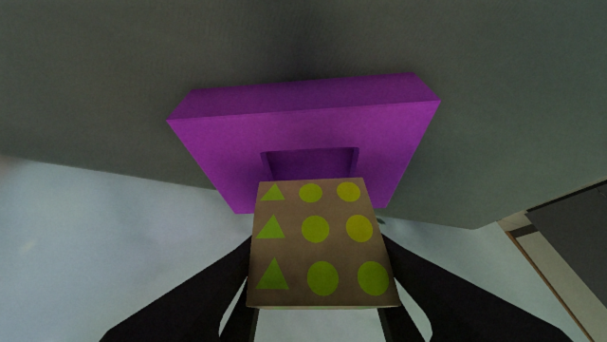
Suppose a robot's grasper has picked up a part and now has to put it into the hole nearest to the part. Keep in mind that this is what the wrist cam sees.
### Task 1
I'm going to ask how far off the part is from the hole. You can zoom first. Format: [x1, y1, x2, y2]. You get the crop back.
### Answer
[190, 72, 460, 342]
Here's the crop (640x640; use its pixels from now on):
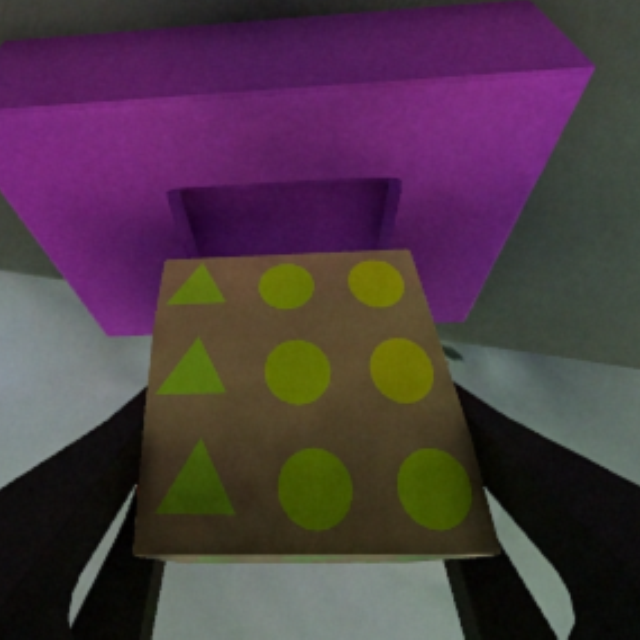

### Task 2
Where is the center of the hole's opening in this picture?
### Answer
[287, 257]

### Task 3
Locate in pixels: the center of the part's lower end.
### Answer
[290, 311]

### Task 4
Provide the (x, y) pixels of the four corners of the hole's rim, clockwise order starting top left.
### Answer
[162, 189], [404, 174], [377, 306], [206, 313]

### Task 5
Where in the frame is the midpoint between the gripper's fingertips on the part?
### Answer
[296, 379]

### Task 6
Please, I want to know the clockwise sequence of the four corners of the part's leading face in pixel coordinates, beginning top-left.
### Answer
[164, 258], [412, 247], [380, 349], [208, 355]

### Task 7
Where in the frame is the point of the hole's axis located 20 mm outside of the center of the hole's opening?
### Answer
[289, 313]

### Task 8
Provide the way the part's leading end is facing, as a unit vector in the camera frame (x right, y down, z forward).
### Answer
[0.00, -0.79, 0.61]

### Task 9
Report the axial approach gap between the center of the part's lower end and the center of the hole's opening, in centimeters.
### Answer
2.0

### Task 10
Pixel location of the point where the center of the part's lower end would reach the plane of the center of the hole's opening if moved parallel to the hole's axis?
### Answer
[288, 256]

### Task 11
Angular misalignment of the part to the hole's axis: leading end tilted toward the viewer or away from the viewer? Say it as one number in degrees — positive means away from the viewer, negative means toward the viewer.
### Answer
-3

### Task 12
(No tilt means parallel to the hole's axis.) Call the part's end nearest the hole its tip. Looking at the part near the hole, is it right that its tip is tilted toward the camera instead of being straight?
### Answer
Yes

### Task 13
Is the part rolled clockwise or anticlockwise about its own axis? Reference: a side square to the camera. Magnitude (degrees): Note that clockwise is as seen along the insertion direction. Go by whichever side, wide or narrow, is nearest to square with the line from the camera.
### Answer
1° anticlockwise

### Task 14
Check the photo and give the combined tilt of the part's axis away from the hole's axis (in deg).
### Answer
3
